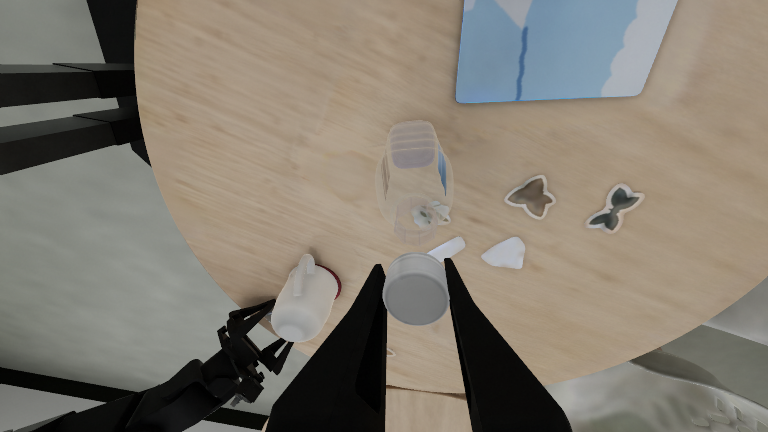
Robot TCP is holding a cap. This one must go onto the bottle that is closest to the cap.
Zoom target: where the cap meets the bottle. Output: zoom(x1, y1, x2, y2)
zoom(340, 160, 500, 320)
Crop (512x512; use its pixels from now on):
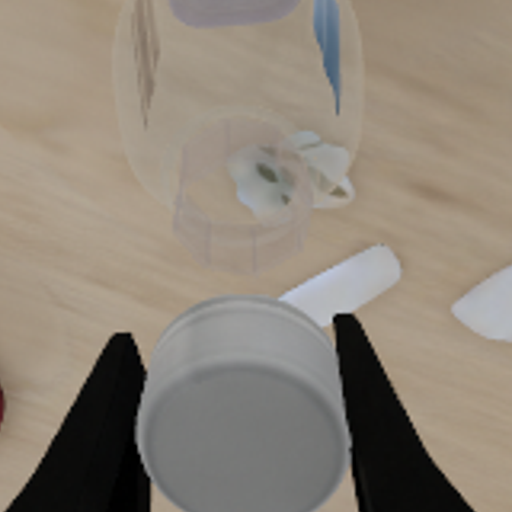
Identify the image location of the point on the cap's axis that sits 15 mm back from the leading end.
[243, 423]
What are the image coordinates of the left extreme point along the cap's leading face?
[154, 369]
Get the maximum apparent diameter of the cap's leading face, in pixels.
184
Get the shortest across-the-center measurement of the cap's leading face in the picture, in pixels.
157
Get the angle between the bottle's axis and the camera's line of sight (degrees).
31
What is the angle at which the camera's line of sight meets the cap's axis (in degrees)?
33
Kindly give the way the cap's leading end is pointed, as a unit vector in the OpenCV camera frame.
[0.13, -0.35, 0.93]
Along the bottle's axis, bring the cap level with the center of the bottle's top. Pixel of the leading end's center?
[242, 285]
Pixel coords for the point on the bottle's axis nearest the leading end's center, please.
[243, 297]
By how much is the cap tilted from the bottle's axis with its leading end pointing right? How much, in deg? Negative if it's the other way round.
2
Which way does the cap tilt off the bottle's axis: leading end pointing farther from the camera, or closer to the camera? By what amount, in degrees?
8 degrees farther
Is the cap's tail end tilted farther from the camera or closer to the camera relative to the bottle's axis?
Closer
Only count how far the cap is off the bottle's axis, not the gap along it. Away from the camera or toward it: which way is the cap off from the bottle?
away
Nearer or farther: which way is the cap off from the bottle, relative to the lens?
Farther
